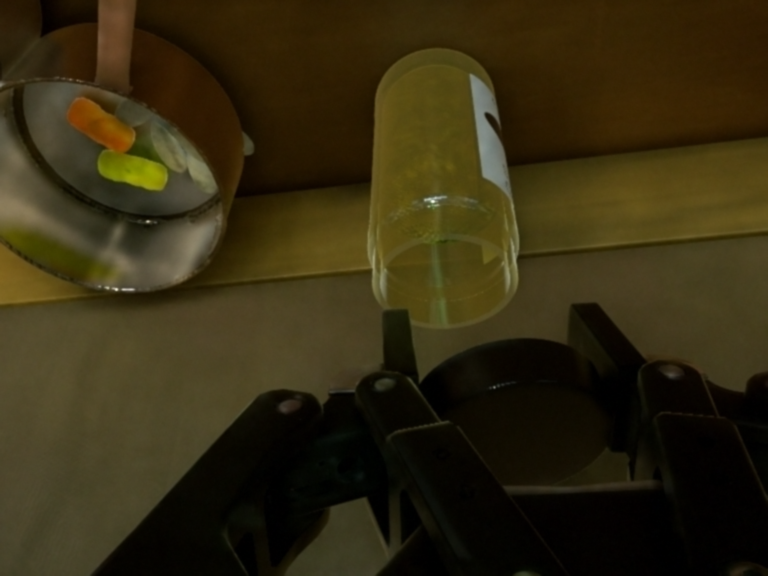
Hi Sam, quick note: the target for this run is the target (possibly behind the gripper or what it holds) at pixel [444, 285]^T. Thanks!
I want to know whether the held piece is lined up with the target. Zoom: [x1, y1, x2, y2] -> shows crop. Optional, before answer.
[220, 116, 680, 576]
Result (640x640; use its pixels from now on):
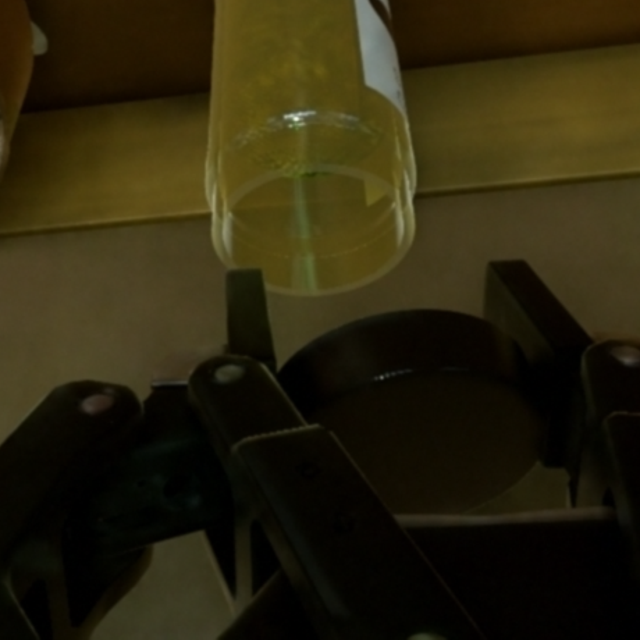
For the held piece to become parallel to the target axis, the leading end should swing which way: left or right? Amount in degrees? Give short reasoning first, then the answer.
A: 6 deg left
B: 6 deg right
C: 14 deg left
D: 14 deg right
Leading end at [395, 396]
10 mm back along its center line: [408, 447]
If it were straight, that would be at [402, 451]
The difference has a component of 6.3 px right
At about 6.34 px/mm, that's 6.3 / 6.34 = 1.0 mm
Its rear end leans asin(1.0 / 10) = 6° that way, so its leading end points left
Answer: B
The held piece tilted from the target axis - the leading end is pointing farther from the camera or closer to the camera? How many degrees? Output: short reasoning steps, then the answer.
Leading end at [395, 396]
10 mm back along its center line: [408, 447]
If it were straight, that would be at [402, 451]
The difference has a component of 2.9 px closer to the camera
At about 2.91 px/mm, that's 2.9 / 2.91 = 1.0 mm
Its rear end leans asin(1.0 / 10) = 6° that way, so its leading end points farther from the camera
Answer: Farther, 6 deg
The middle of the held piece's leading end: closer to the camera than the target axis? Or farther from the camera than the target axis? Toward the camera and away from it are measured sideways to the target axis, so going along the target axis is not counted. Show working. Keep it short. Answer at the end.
Leading end at [395, 396], target at [312, 235]
Gap along the axis ≈ 33.4 mm
Pushed straight on, it lands at [377, 245]
Its miss has a component of 15.0 px farther from the camera
Scale that way ≈ 3.37 px/mm
Offset = 15.0 / 3.37 = 4.5 mm
Answer: Farther
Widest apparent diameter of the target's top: 203 px
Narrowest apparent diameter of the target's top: 132 px
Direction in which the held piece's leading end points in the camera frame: [-0.06, -0.68, 0.73]
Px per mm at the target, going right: 5.3
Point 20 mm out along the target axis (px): [317, 321]
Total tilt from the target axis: 8 deg
